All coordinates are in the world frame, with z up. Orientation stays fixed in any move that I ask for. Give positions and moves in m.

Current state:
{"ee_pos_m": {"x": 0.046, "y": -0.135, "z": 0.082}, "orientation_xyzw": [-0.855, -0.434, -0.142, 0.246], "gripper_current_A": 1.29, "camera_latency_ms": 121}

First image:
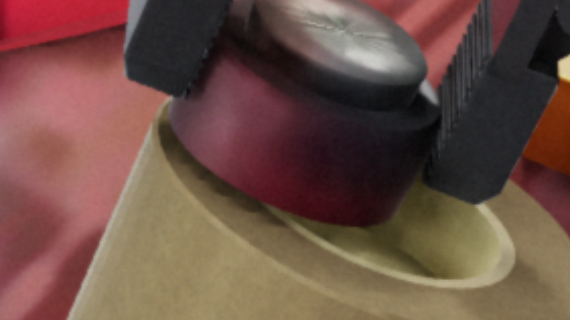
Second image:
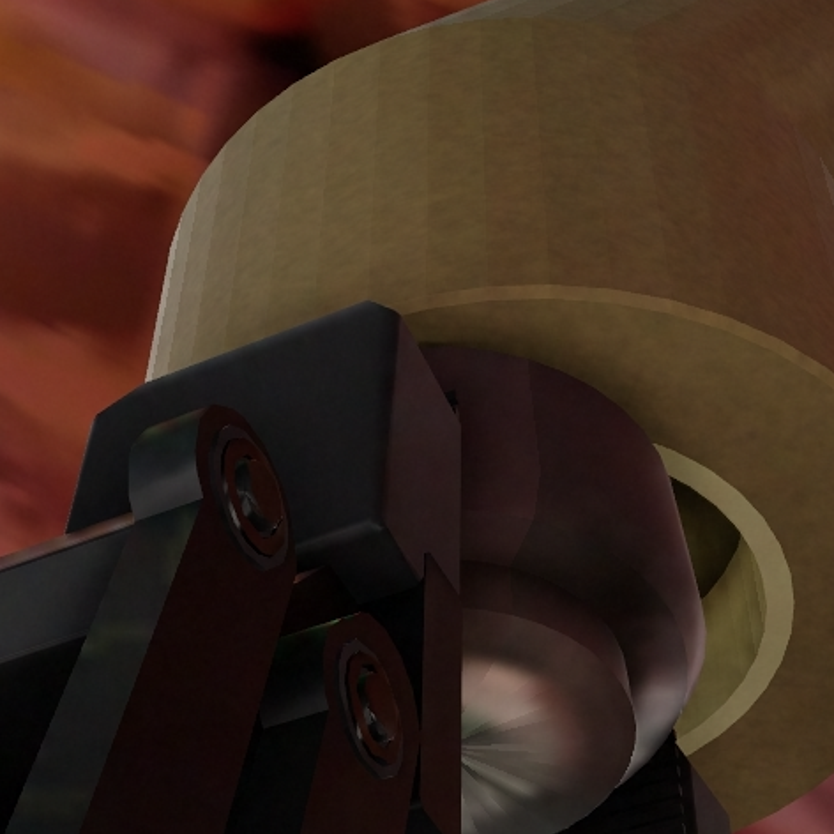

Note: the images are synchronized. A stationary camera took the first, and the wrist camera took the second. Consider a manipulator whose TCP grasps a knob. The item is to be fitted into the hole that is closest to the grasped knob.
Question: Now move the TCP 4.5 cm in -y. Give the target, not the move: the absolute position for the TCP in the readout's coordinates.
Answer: {"x": 0.046, "y": -0.180, "z": 0.082}
